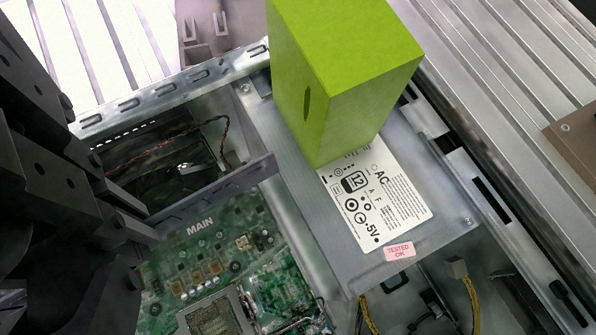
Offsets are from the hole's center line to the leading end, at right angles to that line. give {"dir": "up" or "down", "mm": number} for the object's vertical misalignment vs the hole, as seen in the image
{"dir": "down", "mm": 16}
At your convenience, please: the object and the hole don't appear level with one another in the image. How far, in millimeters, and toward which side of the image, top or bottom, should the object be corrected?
Toward the top, 16 mm
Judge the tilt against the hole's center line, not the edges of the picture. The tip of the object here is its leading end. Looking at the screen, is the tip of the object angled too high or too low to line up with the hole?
Too high
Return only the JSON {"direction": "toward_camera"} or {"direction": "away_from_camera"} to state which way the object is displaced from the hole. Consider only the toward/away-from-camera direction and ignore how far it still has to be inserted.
{"direction": "away_from_camera"}
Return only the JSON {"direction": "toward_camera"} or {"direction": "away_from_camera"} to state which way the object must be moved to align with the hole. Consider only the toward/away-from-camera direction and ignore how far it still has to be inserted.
{"direction": "toward_camera"}
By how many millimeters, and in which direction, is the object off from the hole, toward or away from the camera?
7 mm away from the camera
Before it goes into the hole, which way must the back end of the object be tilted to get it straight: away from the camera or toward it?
The back end must be tilted 4° toward the camera.
